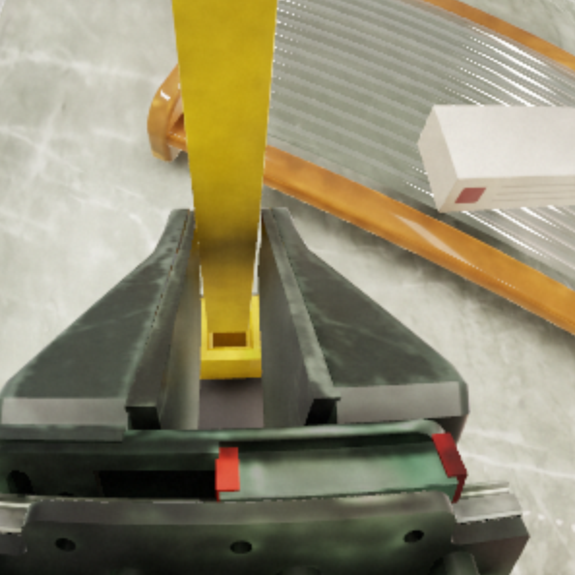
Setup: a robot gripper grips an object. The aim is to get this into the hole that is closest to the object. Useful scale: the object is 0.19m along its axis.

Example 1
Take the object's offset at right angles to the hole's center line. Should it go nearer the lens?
No

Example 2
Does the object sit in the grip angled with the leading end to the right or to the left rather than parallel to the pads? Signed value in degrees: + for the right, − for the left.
0

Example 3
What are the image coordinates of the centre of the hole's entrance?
[229, 327]

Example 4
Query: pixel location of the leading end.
[227, 315]

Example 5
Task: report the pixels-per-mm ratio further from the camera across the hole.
2.4

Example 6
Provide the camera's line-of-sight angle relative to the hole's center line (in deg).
18°

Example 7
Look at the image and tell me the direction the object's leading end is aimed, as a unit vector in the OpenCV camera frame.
[0.03, 0.35, 0.94]

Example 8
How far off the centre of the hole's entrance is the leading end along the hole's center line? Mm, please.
22.1 mm

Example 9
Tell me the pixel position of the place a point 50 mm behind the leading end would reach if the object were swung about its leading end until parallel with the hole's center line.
[225, 254]

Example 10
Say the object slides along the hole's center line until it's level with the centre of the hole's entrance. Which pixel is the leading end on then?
[228, 334]

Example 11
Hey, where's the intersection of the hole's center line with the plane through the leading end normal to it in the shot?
[229, 307]
